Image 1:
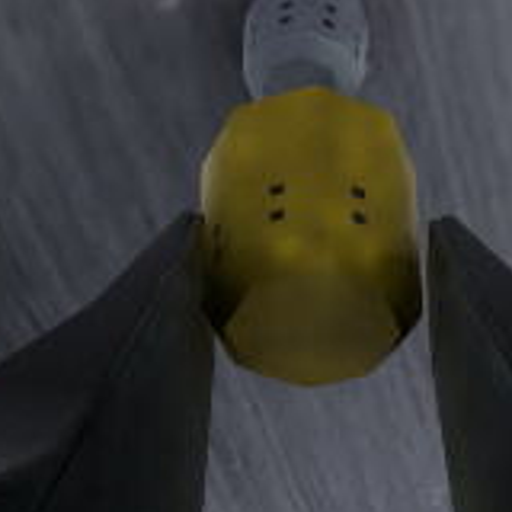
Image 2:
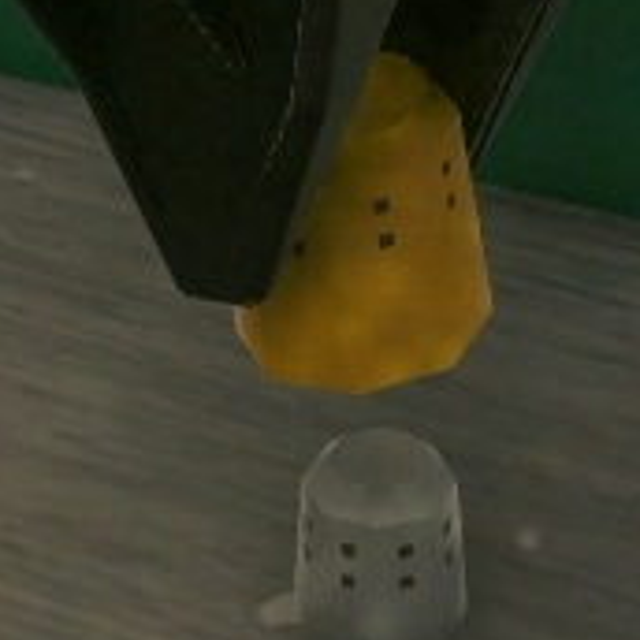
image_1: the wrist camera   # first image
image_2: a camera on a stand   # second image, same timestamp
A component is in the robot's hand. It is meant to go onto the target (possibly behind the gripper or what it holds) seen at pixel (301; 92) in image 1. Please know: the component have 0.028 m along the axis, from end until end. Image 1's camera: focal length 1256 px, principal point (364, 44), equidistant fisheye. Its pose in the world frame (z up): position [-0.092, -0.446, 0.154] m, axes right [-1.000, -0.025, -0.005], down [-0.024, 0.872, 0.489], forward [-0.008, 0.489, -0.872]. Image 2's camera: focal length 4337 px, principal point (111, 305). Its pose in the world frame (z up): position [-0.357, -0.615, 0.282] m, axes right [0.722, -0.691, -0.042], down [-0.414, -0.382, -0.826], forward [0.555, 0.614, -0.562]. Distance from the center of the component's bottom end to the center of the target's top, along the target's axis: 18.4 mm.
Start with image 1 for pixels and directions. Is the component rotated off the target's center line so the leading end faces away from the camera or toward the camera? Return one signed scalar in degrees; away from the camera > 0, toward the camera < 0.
-5
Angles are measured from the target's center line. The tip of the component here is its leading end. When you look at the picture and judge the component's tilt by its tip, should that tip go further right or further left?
The tip should go further right.
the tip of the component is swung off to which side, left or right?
left
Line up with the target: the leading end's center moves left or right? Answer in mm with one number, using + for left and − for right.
2
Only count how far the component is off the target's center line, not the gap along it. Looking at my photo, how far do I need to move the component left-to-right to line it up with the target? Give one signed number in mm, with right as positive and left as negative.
-2 mm
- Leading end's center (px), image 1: (309, 169)
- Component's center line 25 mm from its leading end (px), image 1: (312, 312)
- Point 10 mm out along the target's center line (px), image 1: (297, 131)
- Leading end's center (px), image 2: (364, 323)
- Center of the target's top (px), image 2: (378, 457)
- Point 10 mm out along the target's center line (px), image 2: (378, 381)
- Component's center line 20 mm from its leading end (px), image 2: (342, 161)
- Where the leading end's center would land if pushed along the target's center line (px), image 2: (365, 464)
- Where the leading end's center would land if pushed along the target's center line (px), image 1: (314, 93)
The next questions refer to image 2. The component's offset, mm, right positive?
-1 mm
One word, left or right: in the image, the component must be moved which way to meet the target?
right
